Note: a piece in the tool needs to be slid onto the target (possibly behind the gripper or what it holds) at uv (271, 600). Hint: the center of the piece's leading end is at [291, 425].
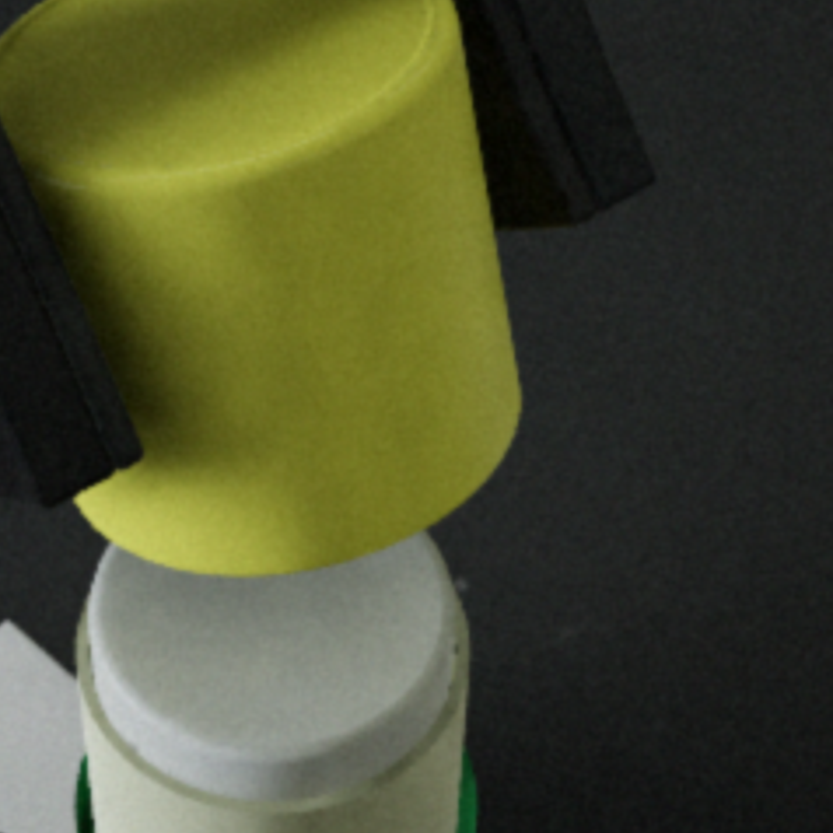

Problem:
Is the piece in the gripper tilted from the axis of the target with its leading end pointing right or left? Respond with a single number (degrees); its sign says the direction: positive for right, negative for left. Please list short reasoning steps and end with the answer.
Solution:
Leading end at [291, 425]
20 mm back along its center line: [235, 171]
If it were straight, that would be at [290, 211]
The difference has a component of 54.6 px left
At about 16.4 px/mm, that's 54.6 / 16.4 = 3.3 mm
Its back end leans asin(3.3 / 20) = 9° that way, so its leading end points right
Answer: 9
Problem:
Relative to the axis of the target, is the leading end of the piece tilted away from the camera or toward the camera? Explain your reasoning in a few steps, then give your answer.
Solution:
Leading end at [291, 425]
20 mm back along its center line: [235, 171]
If it were straight, that would be at [290, 211]
The difference has a component of 50.2 px away from the camera
At about 11.55 px/mm, that's 50.2 / 11.55 = 4.3 mm
Its back end leans asin(4.3 / 20) = 12° that way, so its leading end points toward the camera
Answer: toward
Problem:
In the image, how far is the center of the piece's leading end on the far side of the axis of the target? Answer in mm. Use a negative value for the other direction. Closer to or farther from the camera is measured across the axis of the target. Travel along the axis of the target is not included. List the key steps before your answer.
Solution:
Leading end at [291, 425], target at [271, 600]
Gap along the axis ≈ 10.1 mm
Pushed straight on, it lands at [292, 519]
Its miss has a component of 80.3 px away from the camera
Scale that way ≈ 11.74 px/mm
Offset = 80.3 / 11.74 = 6.8 mm
Answer: 6.8
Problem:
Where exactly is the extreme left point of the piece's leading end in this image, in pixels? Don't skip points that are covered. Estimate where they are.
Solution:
[67, 458]
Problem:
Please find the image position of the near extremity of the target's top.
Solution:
[273, 758]
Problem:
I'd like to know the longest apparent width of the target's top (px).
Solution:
372 px
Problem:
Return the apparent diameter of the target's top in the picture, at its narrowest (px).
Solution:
298 px
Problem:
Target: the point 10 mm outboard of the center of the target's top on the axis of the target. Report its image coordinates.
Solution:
[270, 507]
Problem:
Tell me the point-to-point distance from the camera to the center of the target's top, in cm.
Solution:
17.6 cm
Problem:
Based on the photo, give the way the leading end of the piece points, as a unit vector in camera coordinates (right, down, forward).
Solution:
[0.19, 0.80, 0.57]
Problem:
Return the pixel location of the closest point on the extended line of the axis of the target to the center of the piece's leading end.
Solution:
[270, 507]
